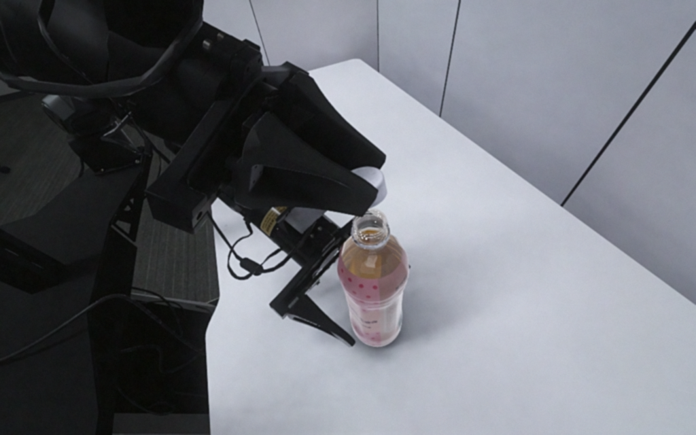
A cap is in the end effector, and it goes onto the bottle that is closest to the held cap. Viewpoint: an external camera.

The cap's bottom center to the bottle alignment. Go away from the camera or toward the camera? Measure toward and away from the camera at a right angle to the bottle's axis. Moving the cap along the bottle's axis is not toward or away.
Toward
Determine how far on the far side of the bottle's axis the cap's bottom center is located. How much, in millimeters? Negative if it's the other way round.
1.8
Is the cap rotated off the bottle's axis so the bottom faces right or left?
Right
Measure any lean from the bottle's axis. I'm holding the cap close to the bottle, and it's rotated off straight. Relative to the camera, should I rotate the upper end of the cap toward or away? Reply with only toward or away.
toward
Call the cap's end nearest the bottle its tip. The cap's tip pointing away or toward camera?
toward
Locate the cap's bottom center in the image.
(364, 194)
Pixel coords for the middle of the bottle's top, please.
(370, 220)
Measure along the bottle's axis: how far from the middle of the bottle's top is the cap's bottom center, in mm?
25.2 mm
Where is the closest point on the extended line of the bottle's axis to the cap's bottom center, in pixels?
(368, 196)
